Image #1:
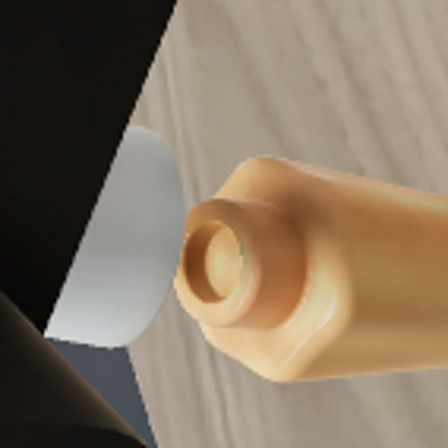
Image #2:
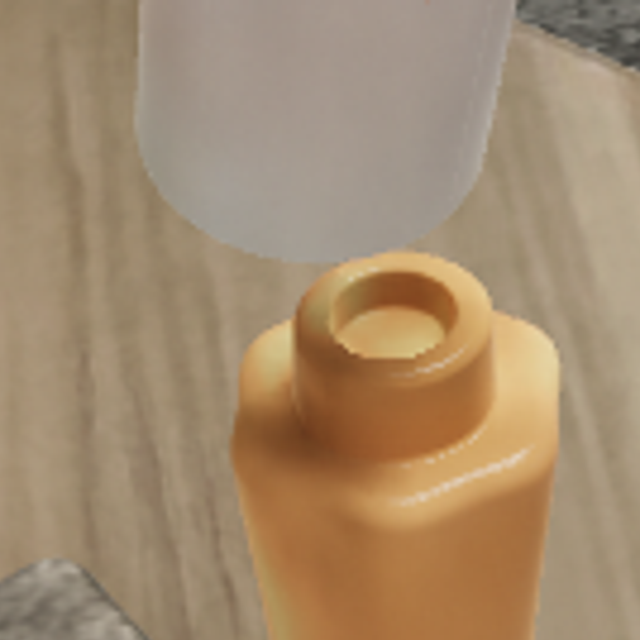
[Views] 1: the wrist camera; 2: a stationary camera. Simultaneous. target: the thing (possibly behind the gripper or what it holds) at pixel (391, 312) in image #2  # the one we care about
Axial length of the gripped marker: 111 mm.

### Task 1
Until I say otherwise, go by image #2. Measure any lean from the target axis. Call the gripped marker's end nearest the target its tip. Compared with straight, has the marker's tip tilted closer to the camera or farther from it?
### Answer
Farther from the camera.
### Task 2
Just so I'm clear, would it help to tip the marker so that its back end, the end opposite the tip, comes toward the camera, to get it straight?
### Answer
No
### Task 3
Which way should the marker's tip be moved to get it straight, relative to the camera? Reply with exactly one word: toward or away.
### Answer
toward
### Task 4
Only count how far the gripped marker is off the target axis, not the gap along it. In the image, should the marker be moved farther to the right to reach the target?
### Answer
Yes
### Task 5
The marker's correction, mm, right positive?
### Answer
4 mm
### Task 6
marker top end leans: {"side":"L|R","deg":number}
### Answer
{"side":"R","deg":8}
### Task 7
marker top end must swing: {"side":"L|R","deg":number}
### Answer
{"side":"L","deg":8}
